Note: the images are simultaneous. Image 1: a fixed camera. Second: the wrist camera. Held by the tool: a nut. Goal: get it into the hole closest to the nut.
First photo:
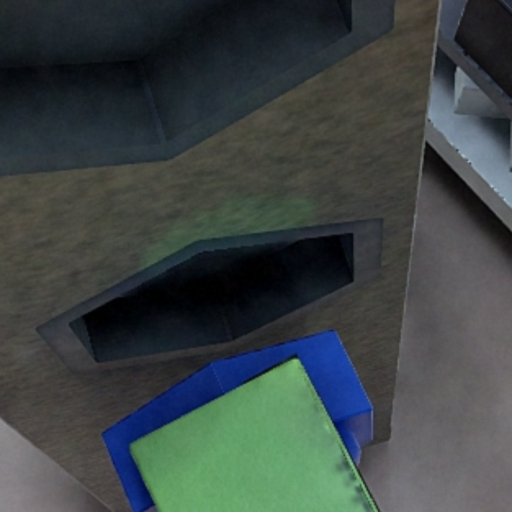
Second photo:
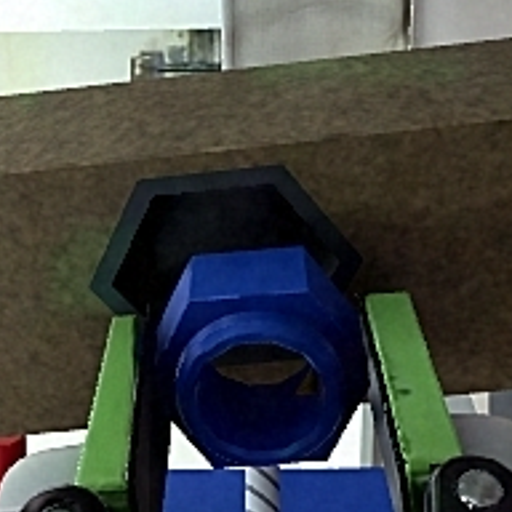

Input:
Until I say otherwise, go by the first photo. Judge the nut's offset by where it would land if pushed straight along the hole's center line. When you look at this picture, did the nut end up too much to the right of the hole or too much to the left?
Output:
left

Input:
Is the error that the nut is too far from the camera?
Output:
Yes

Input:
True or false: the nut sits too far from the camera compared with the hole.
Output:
True

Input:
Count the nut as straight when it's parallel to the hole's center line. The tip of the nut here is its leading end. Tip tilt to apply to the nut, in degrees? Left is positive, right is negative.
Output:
-7°
